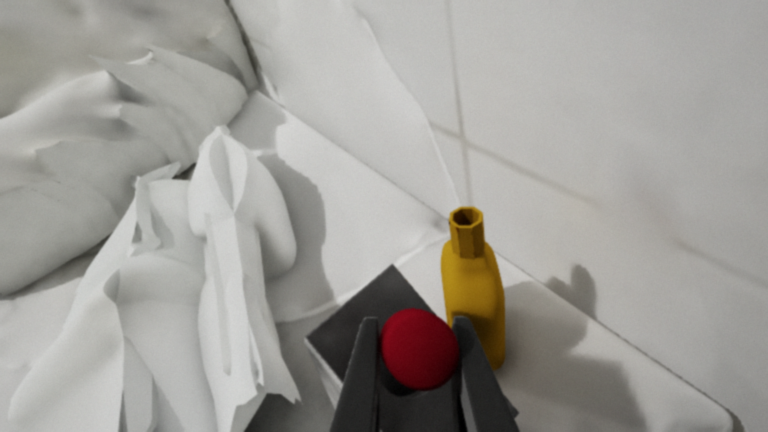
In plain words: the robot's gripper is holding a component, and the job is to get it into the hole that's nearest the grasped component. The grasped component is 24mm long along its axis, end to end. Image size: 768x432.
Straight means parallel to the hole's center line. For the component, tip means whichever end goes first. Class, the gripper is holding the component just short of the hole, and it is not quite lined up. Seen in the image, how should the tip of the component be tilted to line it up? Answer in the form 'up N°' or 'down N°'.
down 5°
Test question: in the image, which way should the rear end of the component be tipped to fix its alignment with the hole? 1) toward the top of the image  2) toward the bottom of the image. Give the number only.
1
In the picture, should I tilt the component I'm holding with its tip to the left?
Yes
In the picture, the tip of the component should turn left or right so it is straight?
left
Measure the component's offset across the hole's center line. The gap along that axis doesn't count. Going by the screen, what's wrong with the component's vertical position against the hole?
It's high
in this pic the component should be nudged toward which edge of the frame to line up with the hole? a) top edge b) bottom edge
b
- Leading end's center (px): (414, 345)
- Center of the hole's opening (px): (406, 364)
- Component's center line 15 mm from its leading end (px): (424, 349)
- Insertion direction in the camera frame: [-0.15, 0.28, 0.95]
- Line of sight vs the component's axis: 8 degrees
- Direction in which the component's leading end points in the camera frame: [-0.07, 0.19, 0.98]
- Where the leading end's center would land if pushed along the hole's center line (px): (394, 349)
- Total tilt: 7 degrees
